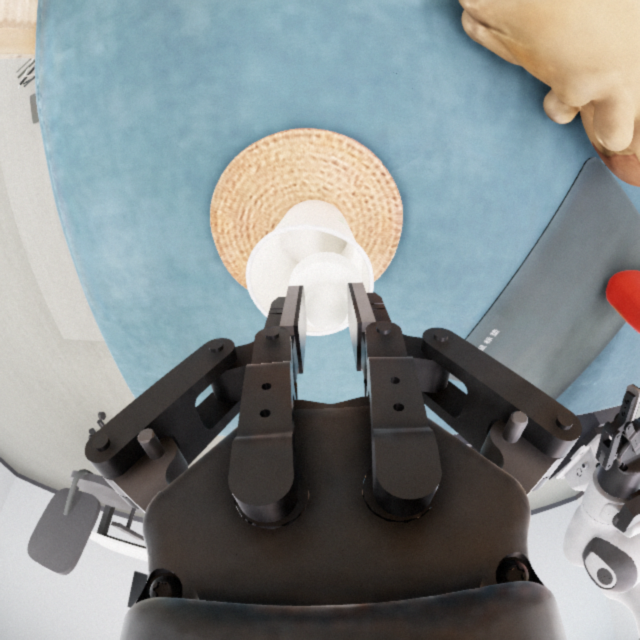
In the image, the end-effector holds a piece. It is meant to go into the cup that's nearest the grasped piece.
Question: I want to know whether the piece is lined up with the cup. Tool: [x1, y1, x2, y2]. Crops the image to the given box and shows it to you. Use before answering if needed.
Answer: [160, 120, 400, 360]
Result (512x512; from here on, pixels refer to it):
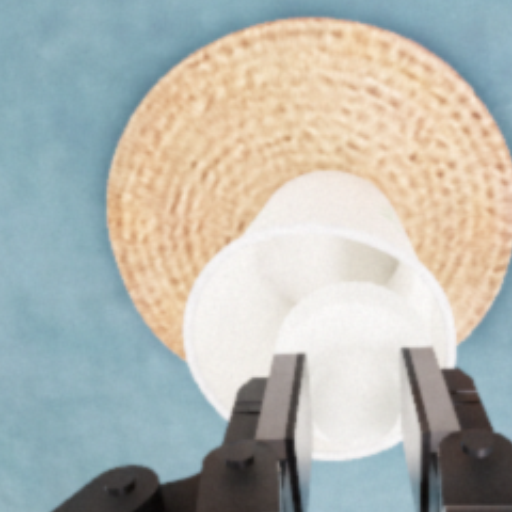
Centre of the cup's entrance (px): (317, 354)
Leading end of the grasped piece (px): (353, 354)
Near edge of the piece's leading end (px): (355, 280)
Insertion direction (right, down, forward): [0.00, -0.60, 0.80]
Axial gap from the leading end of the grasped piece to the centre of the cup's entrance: 8.5 mm
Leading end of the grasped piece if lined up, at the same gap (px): (316, 372)
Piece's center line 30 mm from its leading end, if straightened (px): (355, 427)
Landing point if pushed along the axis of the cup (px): (353, 337)
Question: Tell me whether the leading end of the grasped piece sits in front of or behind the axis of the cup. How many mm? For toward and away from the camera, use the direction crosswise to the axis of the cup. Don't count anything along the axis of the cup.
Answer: In front, 5.3 mm
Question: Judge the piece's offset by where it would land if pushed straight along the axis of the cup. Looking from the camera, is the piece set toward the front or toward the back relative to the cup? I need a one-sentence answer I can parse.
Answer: It is set toward the front.
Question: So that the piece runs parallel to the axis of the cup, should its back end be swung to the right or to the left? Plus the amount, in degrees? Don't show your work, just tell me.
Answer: 0 degrees
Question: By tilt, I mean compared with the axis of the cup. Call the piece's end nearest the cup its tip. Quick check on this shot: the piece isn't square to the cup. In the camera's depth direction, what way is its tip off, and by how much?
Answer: Away from the camera, 7°
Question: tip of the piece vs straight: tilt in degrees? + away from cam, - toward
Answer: +7°
